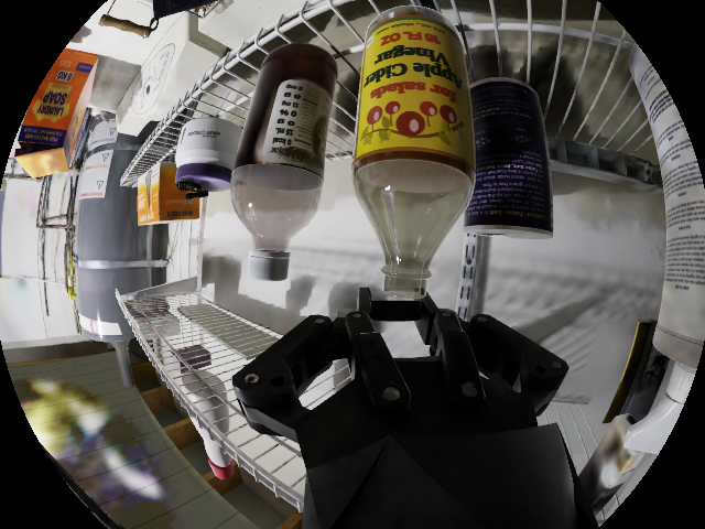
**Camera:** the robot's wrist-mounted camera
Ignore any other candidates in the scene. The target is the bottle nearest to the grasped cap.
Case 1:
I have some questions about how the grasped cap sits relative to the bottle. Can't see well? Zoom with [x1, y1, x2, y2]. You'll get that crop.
[330, 240, 450, 360]
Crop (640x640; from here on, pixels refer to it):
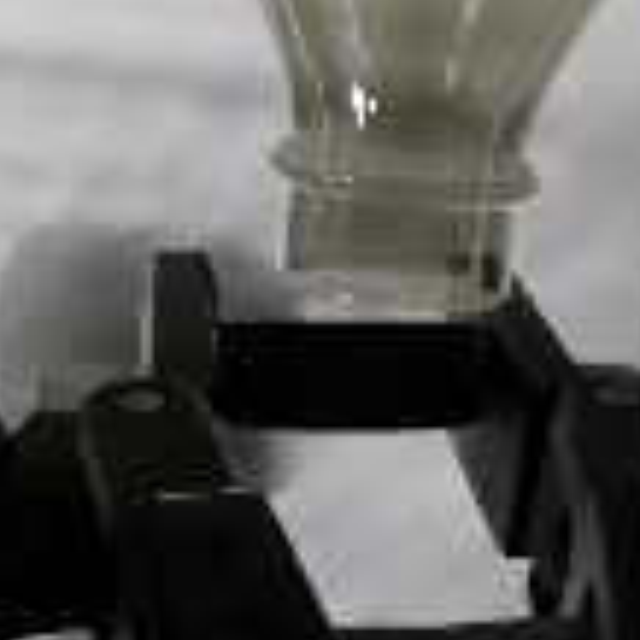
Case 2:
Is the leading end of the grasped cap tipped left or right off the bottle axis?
left
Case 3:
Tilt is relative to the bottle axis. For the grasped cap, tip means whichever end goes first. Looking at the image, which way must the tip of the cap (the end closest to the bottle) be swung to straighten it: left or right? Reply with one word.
right
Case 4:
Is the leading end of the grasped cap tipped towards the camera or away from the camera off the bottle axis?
away
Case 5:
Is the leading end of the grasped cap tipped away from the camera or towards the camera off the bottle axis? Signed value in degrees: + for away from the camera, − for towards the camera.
13
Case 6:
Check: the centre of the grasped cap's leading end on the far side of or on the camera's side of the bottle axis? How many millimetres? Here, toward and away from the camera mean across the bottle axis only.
Can't tell exactly from this view: probably between 6.0 mm to the far side and 22.0 mm to the far side. I'd look again from closer, or from another side.
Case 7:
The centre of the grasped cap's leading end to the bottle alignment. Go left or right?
right
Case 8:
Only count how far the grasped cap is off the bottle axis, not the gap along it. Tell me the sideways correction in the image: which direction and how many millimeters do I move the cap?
Right, 3.9 mm
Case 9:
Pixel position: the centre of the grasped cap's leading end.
(350, 323)
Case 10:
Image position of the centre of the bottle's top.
(391, 289)
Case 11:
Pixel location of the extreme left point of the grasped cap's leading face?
(218, 322)
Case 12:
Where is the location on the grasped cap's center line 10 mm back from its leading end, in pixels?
(349, 411)
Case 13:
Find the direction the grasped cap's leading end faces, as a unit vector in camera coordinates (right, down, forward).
[0.02, -0.99, 0.17]
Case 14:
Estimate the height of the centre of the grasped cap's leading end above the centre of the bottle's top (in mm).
6.2 mm
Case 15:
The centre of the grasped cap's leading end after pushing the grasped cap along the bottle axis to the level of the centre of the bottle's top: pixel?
(356, 269)
